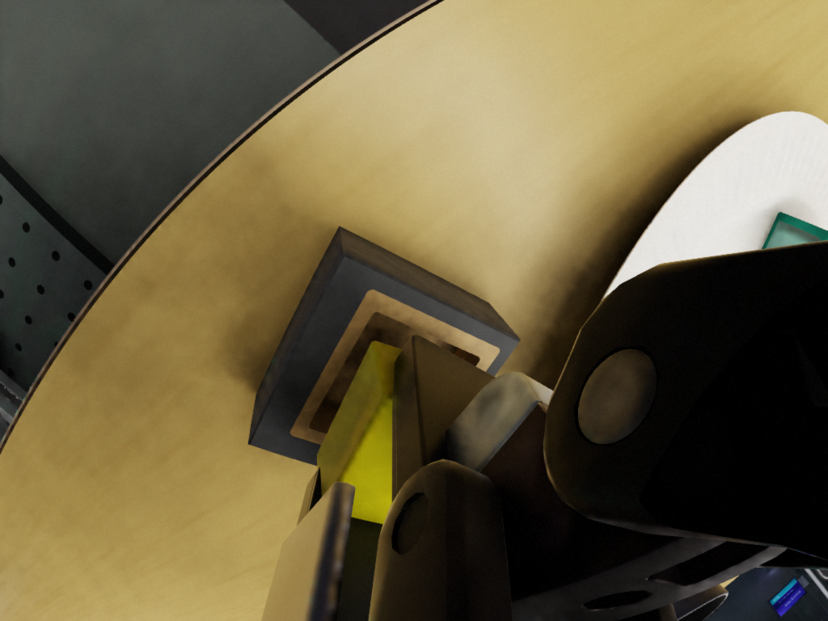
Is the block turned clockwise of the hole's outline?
No.
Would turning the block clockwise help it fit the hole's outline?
Yes.
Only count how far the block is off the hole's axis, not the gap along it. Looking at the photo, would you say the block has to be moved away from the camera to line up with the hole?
No
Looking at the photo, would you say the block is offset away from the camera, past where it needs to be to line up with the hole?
Yes
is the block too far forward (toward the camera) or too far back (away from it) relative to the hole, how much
too far back, 2.0 mm
